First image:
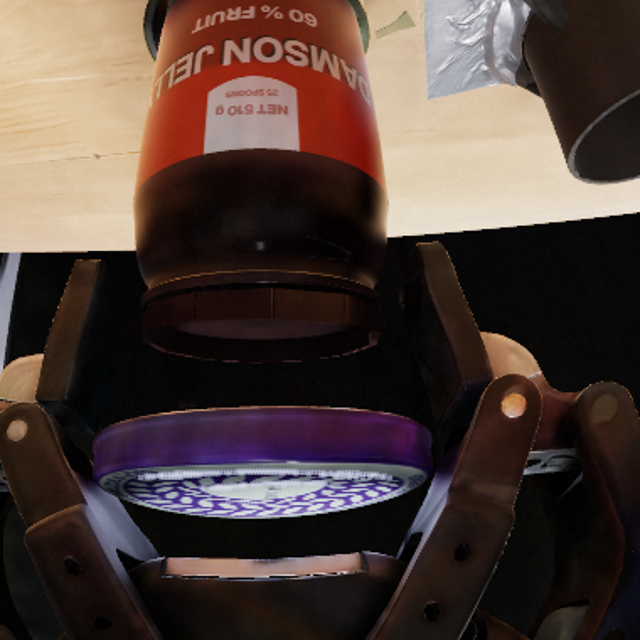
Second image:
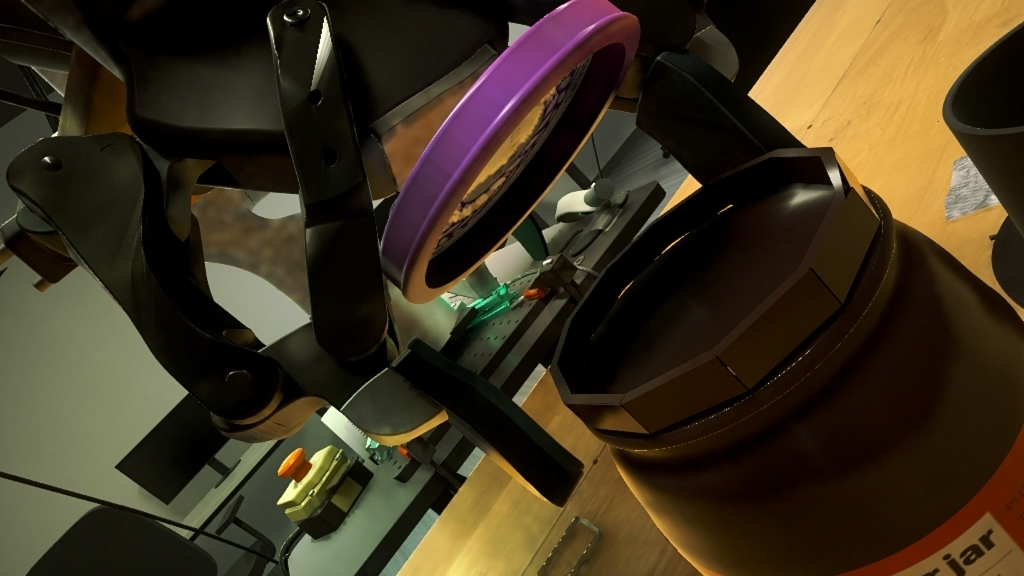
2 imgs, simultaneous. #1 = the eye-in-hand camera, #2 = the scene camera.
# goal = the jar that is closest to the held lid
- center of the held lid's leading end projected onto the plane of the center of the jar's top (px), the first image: (262, 331)
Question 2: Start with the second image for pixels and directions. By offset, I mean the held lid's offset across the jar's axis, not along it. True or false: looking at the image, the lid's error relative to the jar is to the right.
False
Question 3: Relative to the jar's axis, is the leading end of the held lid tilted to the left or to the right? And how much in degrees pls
right, 7°
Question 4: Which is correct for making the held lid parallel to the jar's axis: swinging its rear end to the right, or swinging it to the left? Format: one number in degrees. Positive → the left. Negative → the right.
-7
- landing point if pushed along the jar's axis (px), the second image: (621, 274)
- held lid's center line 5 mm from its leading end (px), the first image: (263, 485)
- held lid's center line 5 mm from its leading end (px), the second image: (507, 160)
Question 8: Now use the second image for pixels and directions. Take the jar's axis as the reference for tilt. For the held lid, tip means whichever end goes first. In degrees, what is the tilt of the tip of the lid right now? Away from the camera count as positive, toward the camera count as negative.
-17°
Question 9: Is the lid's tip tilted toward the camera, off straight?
Yes.
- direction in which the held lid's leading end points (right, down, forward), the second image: [0.75, 0.65, -0.09]
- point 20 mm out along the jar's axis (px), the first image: (262, 424)
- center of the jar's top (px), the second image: (676, 268)
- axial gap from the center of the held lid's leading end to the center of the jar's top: 28 mm
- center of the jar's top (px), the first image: (261, 346)
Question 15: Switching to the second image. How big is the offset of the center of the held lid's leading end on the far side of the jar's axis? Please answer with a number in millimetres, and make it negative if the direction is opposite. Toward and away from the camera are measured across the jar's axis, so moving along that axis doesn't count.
17
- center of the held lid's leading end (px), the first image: (262, 461)
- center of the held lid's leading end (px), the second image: (527, 176)
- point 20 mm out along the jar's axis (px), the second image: (599, 186)
